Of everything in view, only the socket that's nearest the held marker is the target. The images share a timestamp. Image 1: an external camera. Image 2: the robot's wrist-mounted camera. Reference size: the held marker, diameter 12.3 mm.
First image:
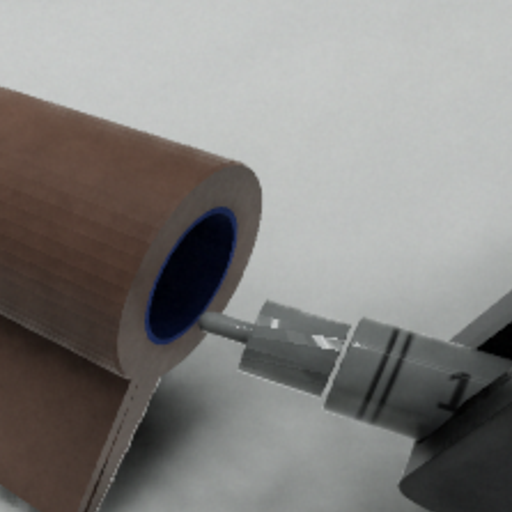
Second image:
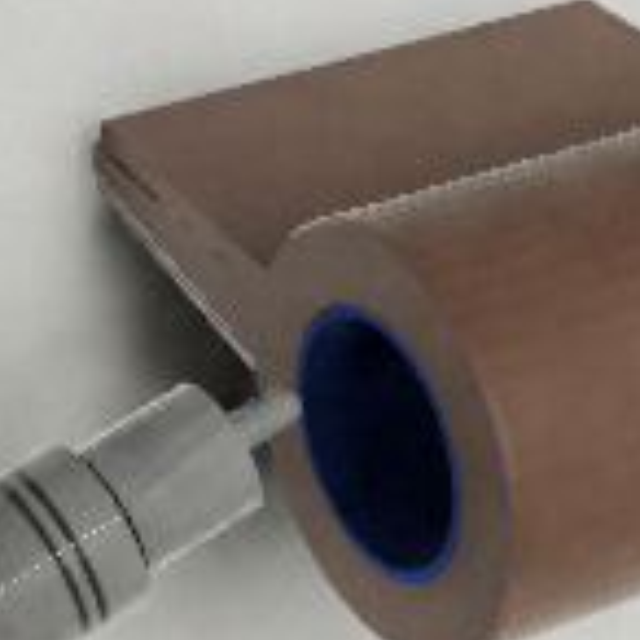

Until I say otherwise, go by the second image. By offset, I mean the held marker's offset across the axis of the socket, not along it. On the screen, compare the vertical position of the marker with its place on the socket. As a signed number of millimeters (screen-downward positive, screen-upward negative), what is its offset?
-5 mm

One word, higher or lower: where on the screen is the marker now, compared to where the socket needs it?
higher

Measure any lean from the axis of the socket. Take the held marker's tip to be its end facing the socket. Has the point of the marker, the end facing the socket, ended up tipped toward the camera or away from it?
Toward the camera

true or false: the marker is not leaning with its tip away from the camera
true

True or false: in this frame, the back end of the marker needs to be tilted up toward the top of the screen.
True

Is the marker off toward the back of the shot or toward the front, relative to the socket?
Toward the back

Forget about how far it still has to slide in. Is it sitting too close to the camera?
No

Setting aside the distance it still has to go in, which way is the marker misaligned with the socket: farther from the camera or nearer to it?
Farther
